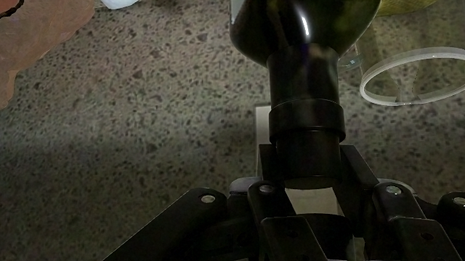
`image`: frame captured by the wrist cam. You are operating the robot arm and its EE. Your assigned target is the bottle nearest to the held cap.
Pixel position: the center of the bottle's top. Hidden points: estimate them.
(309, 183)
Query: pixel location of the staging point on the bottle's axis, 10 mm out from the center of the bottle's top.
(311, 210)
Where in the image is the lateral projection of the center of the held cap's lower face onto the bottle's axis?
(311, 220)
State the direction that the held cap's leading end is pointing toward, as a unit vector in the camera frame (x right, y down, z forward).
[0.02, -0.90, 0.43]
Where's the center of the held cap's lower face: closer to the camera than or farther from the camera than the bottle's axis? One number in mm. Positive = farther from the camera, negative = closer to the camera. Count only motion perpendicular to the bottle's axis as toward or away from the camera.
5
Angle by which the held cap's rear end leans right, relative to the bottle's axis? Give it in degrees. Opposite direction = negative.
0
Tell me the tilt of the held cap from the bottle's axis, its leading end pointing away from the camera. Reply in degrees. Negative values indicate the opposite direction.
6
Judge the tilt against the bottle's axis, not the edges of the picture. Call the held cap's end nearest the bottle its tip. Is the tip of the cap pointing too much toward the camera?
No
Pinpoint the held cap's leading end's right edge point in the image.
(351, 220)
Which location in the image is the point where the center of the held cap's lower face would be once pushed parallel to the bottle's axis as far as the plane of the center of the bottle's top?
(309, 186)
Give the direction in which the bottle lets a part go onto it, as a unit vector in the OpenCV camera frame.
[0.00, -0.94, 0.34]
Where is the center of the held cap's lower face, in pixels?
(311, 221)
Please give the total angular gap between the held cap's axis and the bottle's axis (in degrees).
6
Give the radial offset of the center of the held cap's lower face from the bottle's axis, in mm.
5
